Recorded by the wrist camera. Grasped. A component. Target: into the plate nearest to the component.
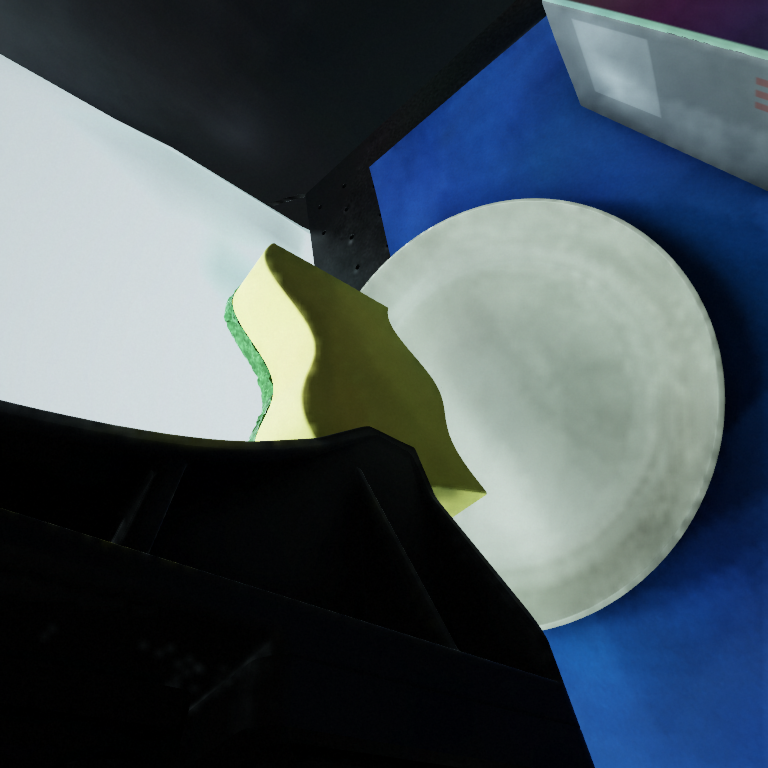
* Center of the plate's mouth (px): (454, 394)
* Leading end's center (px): (413, 406)
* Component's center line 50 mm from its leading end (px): (321, 373)
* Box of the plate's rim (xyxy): [314, 205, 713, 627]
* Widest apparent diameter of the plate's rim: 430 px
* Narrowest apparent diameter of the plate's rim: 389 px
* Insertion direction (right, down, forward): [0.62, 0.23, 0.75]
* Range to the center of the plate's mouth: 20.1 cm
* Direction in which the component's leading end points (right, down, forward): [0.69, 0.26, 0.67]
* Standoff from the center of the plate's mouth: 25.9 mm
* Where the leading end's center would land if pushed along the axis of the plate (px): (444, 416)
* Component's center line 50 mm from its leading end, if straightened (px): (330, 377)

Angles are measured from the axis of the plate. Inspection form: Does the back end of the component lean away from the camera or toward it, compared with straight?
The back end leans 7° away from the camera.

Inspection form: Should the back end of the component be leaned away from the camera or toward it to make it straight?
The back end should be leaned 7° toward the camera.
